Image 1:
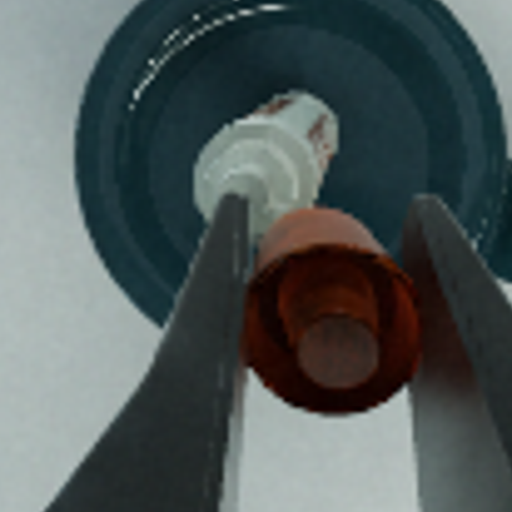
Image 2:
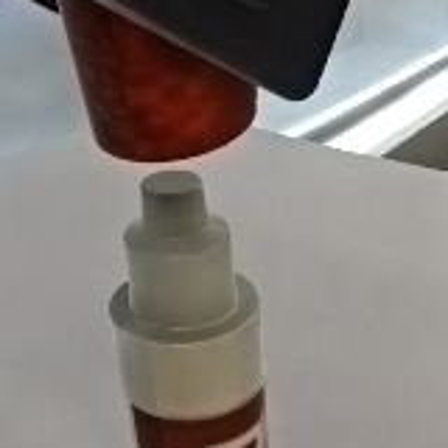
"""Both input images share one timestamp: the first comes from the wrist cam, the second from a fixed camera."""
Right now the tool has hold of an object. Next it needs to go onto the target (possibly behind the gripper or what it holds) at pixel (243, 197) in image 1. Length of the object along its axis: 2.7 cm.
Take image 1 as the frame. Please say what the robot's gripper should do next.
Tilt the object's rear end 9° up in the image, pivoting on its leading end. Move the object 9.4 mm left and 6.6 mm up in the image. Then slide it straight on.
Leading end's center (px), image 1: [318, 266]
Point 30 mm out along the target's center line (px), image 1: [226, 235]
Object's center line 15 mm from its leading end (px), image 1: [320, 313]
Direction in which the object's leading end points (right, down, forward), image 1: [0.04, -0.34, 0.94]
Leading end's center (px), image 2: [175, 121]
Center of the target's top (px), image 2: [171, 180]
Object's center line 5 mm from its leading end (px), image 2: [166, 69]
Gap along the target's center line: 11.0 mm
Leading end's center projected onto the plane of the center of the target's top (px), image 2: [182, 231]
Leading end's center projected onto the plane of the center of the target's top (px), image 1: [318, 250]

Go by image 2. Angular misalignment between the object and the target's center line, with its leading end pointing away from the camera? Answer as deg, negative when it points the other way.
+6

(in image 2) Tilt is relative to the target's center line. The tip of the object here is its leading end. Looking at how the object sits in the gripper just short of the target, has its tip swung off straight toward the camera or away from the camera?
Its tip has swung 6° away from the camera.

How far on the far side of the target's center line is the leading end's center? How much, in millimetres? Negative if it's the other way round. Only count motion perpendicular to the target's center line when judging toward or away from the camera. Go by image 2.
-11.5

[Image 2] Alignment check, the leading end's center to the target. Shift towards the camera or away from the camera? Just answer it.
Away
